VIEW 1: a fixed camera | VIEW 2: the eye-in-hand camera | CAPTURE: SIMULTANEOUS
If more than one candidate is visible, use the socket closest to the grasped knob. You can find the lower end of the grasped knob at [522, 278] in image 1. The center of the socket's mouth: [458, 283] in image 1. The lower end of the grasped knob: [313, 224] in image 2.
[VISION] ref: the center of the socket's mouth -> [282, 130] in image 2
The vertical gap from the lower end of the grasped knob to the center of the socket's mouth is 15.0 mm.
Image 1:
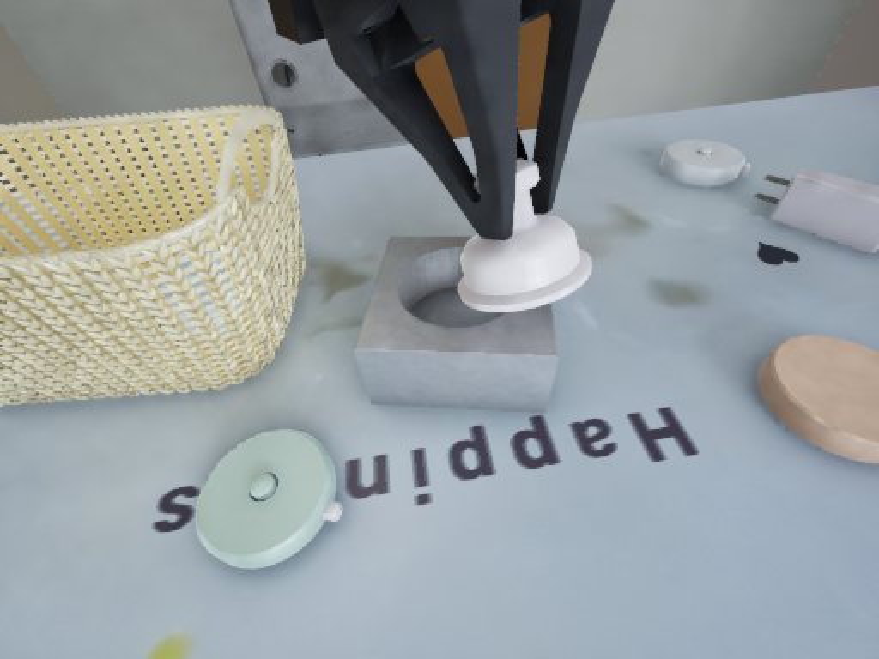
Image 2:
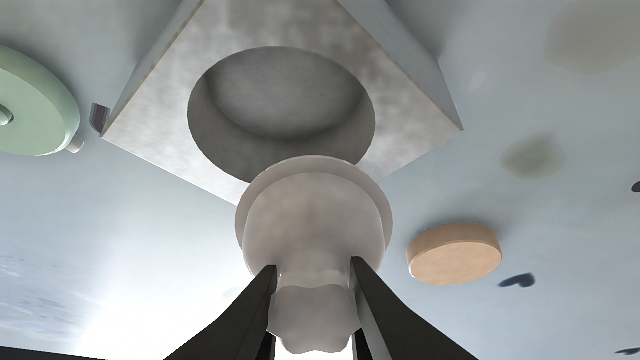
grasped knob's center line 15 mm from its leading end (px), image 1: [515, 244]
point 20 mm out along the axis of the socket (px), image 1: [457, 247]
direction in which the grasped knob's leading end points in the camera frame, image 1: [0.29, 0.84, 0.47]
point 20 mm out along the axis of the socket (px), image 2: [279, 179]
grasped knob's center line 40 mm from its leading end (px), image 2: [313, 314]
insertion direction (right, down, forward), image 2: [-0.01, -0.76, 0.65]
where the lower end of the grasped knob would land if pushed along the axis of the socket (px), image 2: [313, 190]
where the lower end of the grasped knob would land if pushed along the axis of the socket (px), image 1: [519, 306]
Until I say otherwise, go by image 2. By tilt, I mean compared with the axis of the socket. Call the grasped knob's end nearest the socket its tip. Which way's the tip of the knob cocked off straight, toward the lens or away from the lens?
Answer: Away
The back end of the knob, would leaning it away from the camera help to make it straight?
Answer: Yes
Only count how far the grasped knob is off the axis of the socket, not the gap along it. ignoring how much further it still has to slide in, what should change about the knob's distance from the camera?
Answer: make it closer
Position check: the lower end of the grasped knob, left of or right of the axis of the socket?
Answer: right
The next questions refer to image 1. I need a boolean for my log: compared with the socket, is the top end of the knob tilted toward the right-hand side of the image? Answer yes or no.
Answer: no
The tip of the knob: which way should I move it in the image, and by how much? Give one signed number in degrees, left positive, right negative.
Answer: 15.4°
